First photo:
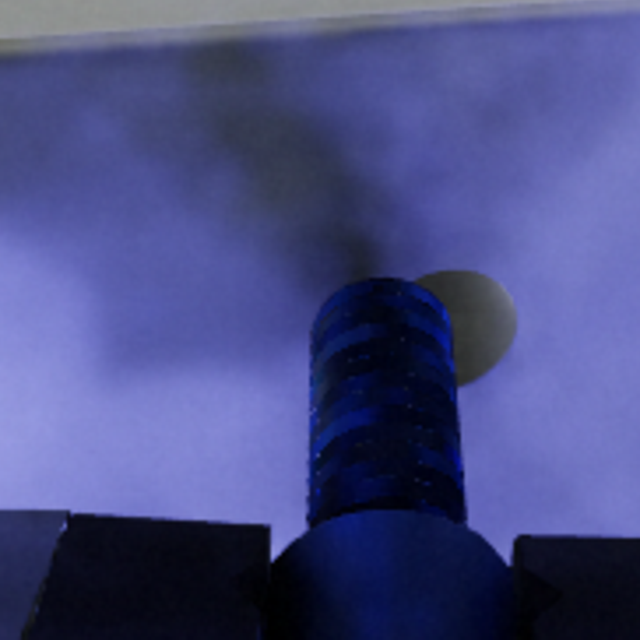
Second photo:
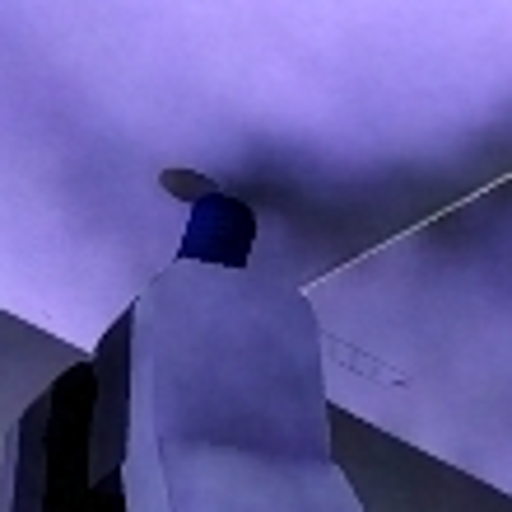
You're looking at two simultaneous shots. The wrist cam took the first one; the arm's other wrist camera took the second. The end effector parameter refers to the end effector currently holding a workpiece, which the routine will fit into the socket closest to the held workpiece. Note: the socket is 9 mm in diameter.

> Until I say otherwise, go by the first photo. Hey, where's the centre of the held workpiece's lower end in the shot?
(381, 326)

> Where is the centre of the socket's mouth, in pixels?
(445, 332)

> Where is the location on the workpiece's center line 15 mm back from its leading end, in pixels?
(384, 524)

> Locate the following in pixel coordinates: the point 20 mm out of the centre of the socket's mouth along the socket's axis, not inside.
(533, 583)

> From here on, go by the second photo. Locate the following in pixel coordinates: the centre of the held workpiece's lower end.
(225, 215)

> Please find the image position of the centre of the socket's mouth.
(192, 189)

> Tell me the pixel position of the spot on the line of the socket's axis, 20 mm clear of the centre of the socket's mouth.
(135, 335)

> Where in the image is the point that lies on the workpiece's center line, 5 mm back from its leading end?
(214, 248)

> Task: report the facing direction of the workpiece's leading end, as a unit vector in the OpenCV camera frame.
[0.26, -0.64, 0.72]

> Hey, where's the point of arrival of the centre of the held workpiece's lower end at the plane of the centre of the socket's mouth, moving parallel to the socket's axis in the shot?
(234, 190)

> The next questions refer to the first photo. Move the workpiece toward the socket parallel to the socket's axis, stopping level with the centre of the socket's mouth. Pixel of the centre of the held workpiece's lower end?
(369, 288)

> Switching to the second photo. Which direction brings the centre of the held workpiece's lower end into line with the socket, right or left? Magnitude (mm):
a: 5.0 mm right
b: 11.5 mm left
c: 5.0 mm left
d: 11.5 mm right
c

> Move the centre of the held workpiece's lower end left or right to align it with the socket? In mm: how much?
5.0 mm left

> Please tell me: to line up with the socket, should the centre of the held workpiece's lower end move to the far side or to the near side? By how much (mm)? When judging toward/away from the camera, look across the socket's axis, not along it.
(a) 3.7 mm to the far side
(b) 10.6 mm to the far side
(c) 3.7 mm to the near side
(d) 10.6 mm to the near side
a

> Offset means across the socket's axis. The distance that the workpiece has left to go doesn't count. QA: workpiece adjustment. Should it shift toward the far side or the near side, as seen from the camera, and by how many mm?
Far side, 3.7 mm

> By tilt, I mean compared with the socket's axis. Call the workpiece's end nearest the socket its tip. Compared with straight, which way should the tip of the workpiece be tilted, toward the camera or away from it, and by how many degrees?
Toward the camera, 11°

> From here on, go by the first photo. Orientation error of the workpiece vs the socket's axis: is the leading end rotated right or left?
Right

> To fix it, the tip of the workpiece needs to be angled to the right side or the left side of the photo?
It needs to be angled to the left side.
